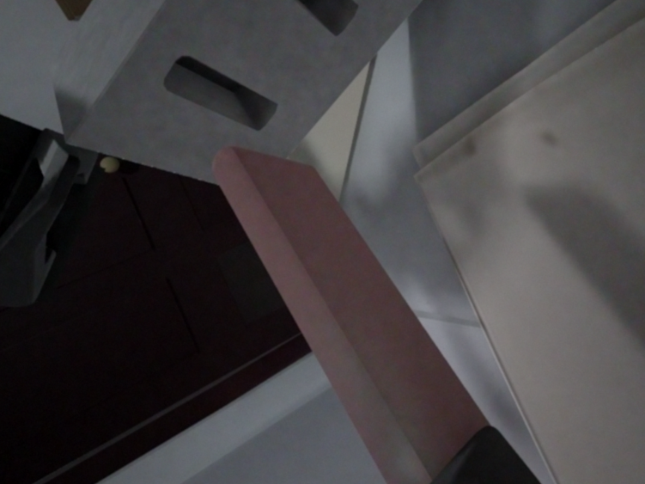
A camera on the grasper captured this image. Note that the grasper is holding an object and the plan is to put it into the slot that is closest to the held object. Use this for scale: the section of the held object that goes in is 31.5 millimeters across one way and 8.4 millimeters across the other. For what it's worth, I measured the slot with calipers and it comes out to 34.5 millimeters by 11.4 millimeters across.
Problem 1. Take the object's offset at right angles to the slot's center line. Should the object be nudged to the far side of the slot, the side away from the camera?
Yes
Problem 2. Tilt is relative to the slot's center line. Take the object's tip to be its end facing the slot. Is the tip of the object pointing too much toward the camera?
Yes
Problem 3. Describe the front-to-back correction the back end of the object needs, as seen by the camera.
Leaning toward the camera
